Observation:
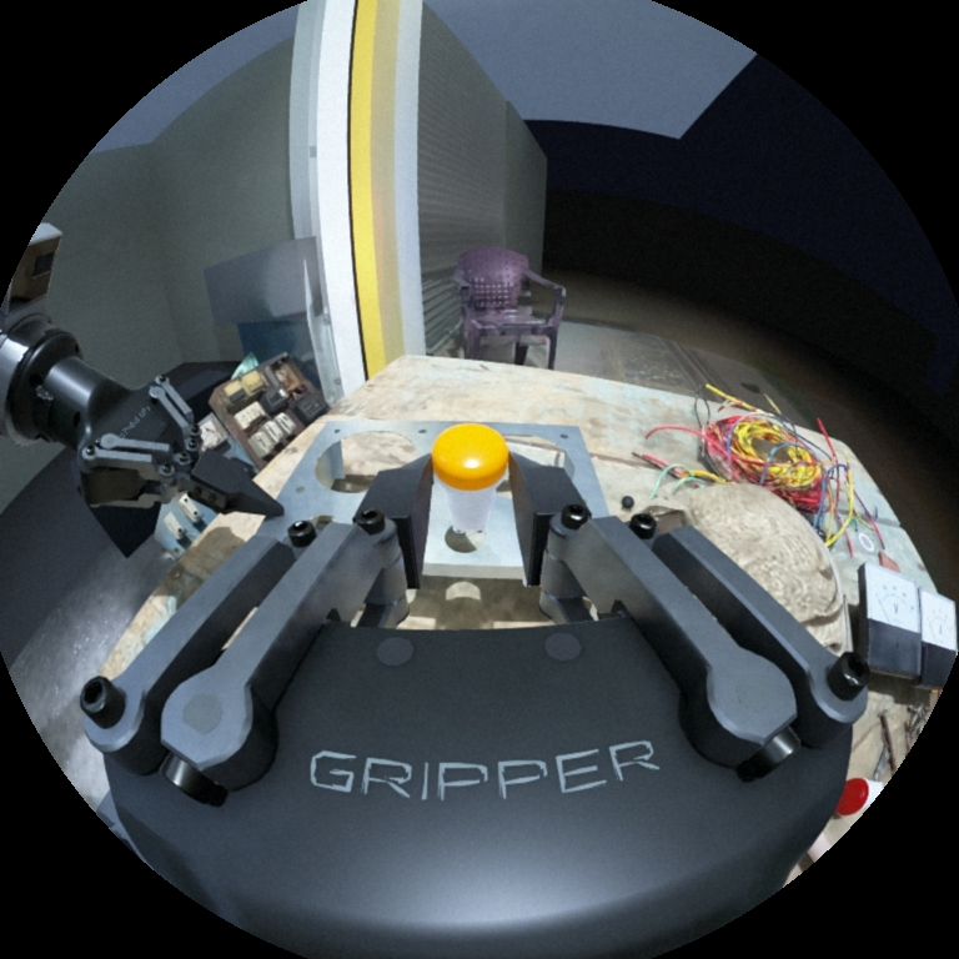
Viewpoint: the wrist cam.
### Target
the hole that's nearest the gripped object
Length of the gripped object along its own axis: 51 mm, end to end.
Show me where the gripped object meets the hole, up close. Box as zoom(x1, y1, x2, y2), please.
zoom(360, 380, 610, 630)
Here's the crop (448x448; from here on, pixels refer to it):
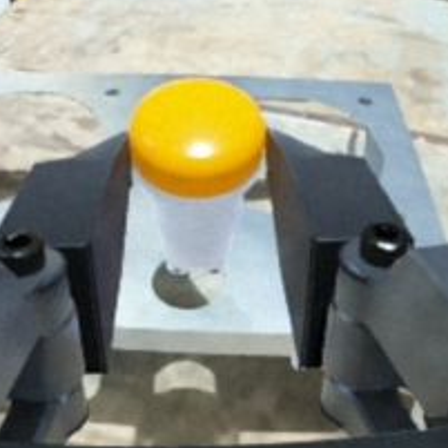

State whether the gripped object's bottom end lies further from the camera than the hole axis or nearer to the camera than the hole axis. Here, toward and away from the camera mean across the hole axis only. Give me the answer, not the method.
Nearer

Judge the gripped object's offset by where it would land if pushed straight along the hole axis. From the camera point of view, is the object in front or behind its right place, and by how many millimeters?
In front, 10.0 mm

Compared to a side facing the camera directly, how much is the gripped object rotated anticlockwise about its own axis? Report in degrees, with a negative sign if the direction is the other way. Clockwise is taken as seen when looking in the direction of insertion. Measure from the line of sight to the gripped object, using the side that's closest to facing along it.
-1.7

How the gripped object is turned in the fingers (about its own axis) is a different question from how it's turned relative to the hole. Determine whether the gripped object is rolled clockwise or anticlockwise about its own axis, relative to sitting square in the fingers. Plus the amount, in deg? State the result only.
2.8° clockwise

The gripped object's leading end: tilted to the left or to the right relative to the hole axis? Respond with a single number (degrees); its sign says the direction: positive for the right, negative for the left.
-0.2

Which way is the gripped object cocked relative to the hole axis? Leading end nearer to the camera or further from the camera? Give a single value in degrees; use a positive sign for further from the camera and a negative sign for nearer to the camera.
9.4

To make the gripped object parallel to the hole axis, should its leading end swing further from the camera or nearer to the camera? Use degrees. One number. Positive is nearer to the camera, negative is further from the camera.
9.4

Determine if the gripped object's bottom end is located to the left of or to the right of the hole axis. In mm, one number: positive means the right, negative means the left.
2.4

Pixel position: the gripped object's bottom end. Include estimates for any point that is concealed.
x=196, y=258

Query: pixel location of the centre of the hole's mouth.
x=188, y=280

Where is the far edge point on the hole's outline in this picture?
x=188, y=253

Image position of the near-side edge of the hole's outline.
x=188, y=310

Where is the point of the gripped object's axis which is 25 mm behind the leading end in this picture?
x=196, y=195

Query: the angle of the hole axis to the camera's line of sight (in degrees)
41.0

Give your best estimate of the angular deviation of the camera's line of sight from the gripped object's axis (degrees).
33.6

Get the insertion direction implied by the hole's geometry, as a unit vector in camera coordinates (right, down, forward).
[-0.02, 0.77, 0.64]

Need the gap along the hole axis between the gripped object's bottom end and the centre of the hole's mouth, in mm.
20.2

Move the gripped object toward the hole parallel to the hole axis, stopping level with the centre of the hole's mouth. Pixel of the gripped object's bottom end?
x=197, y=307

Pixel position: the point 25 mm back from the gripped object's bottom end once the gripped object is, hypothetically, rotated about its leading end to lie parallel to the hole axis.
x=196, y=182
